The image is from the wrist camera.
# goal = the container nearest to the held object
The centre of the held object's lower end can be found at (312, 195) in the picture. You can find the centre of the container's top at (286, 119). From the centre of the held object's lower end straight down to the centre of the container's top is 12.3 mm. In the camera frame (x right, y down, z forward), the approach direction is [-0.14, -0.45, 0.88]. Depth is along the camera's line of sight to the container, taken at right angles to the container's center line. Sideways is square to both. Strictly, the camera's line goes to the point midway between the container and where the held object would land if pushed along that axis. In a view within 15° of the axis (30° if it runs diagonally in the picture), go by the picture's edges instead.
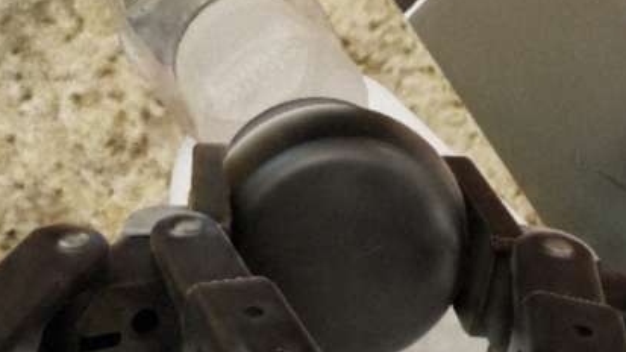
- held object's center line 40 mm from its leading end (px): (339, 256)
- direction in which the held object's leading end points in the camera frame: [0.06, -0.26, 0.96]
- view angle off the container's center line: 28.9 degrees
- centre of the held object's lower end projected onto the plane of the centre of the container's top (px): (297, 172)
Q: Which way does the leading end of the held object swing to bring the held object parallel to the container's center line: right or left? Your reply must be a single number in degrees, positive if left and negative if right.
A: +2.4
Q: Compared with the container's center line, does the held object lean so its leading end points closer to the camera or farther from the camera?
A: farther
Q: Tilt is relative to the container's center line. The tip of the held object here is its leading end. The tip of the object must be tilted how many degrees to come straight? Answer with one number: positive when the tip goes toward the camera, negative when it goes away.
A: +16.5°
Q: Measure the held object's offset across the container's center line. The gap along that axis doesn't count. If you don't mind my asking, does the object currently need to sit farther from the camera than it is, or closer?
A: closer
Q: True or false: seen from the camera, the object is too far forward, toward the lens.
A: False
